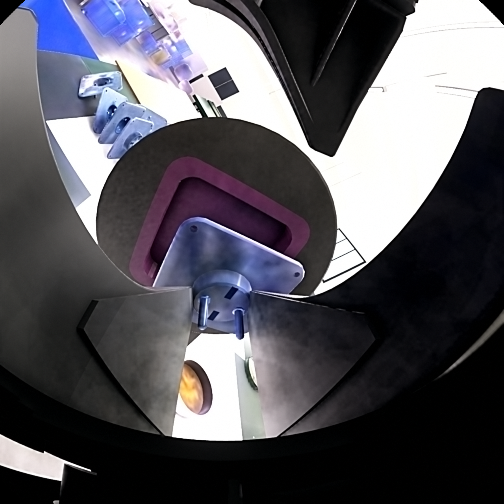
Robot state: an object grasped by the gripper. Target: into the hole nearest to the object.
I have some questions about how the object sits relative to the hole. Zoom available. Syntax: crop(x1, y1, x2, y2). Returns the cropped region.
crop(90, 110, 400, 420)
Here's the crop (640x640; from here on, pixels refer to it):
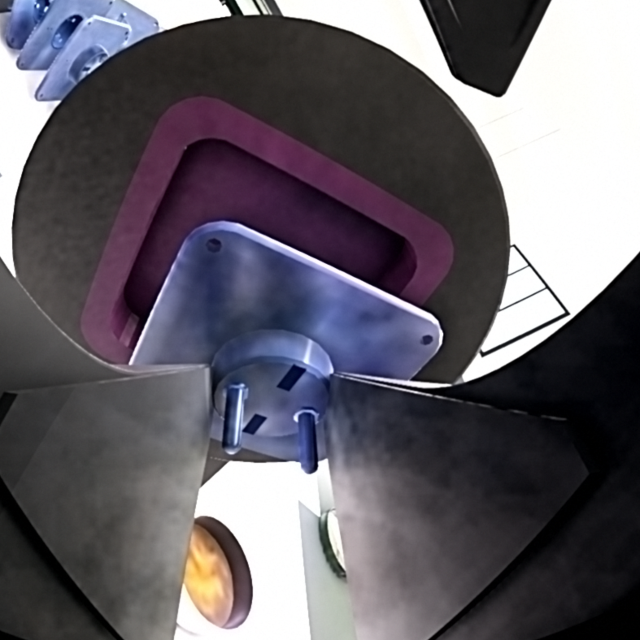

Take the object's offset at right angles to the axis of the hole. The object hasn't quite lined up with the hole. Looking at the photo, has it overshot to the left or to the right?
It has overshot to the right.

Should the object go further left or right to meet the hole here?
left

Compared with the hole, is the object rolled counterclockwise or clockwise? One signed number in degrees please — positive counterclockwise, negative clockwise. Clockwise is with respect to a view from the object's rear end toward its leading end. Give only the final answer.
0

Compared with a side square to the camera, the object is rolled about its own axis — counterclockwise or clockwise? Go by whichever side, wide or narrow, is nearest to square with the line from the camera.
clockwise

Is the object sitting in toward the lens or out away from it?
out

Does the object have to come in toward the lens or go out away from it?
in

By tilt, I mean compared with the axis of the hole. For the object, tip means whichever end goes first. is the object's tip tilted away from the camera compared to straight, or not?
no

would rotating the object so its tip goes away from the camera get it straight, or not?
yes

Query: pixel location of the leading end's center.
x=272, y=365

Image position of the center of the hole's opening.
x=254, y=296

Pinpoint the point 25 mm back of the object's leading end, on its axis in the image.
x=271, y=448

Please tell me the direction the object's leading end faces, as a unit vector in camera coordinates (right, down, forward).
[-0.08, -0.60, 0.79]

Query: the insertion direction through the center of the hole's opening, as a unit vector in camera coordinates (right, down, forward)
[-0.09, -0.52, 0.85]

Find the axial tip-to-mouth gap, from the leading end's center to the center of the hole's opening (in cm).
1.7 cm

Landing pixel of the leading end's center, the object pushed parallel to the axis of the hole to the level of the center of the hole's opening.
x=273, y=327

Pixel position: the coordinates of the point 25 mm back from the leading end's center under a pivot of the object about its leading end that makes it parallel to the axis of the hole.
x=270, y=441
